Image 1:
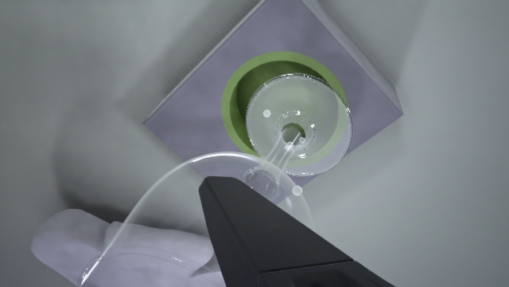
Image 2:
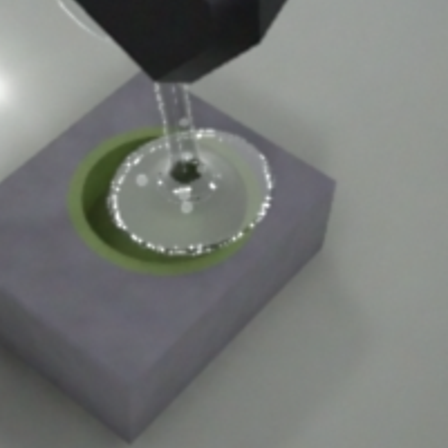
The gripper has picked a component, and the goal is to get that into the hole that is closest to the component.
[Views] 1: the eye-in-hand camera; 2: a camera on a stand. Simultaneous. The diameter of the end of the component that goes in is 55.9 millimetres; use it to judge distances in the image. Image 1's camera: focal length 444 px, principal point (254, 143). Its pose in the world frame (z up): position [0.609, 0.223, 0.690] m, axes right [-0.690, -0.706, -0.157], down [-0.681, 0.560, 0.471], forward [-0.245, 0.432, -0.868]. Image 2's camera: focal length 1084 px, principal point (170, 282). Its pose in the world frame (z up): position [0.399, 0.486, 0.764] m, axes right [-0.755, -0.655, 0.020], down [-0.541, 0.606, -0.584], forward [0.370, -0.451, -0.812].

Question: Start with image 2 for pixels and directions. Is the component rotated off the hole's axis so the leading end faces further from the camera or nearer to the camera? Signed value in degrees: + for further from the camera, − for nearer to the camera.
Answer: -3.4
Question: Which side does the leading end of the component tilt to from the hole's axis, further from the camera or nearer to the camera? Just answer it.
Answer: Nearer
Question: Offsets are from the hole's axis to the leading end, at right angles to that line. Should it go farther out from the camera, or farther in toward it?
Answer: Farther out from the camera, 3.1 mm.
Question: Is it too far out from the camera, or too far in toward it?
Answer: Too far in toward the camera, 3.1 mm.
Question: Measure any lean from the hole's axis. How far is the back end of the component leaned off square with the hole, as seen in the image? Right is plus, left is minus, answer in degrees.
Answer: -9.3°
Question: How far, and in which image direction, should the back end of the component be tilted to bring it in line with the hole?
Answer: 9.3° to the right
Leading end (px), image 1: (298, 126)
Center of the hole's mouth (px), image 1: (283, 113)
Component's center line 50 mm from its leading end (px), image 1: (271, 169)
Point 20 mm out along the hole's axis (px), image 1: (278, 130)
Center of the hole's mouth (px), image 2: (164, 196)
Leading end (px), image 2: (191, 193)
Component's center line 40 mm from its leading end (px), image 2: (174, 103)
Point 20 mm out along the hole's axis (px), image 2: (165, 157)
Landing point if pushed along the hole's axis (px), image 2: (190, 204)
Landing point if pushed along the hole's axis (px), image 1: (299, 121)
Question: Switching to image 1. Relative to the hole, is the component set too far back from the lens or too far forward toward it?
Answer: Too far back from the lens, 2.8 mm.
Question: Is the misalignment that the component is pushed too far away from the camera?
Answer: Yes
